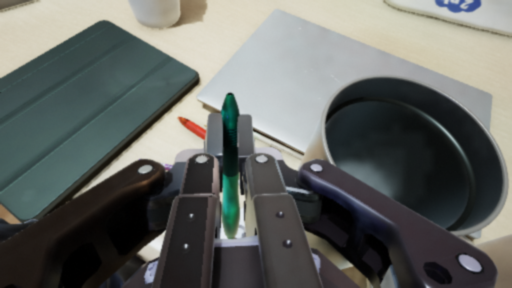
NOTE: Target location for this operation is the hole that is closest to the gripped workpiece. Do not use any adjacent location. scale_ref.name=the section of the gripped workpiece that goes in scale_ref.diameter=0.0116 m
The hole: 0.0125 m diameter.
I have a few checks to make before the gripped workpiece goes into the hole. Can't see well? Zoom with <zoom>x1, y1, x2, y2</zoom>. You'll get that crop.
<zoom>180, 180, 280, 280</zoom>
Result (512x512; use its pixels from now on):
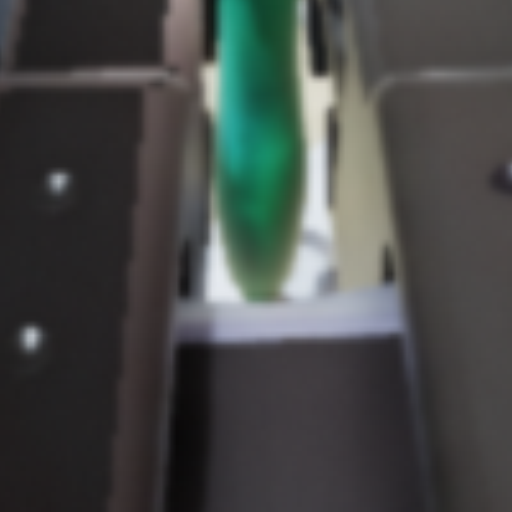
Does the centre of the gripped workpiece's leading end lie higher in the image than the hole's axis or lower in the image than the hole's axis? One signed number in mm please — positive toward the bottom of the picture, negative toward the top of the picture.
9.2
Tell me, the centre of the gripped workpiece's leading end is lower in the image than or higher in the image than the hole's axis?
lower
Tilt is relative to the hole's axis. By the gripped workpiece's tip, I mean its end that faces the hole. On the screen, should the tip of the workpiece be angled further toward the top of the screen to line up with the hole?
Yes
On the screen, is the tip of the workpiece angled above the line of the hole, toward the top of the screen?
No
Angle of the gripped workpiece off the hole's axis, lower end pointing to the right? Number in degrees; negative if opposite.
1
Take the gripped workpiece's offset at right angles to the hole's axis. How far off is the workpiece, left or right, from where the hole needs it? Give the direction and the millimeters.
6.7 mm left
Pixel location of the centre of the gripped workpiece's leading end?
(261, 289)
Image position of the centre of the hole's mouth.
(300, 262)
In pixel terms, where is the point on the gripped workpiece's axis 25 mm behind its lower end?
(260, 213)
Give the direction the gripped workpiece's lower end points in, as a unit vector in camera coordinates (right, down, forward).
[-0.06, 0.70, 0.71]
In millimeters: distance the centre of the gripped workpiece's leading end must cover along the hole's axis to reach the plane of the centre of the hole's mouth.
Unclear from nearly end-on: roughly 0 to 23 mm. A side view would settle it.
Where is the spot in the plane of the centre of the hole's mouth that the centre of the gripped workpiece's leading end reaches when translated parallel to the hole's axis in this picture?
(260, 315)
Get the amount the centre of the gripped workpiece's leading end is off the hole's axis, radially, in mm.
11.4 mm
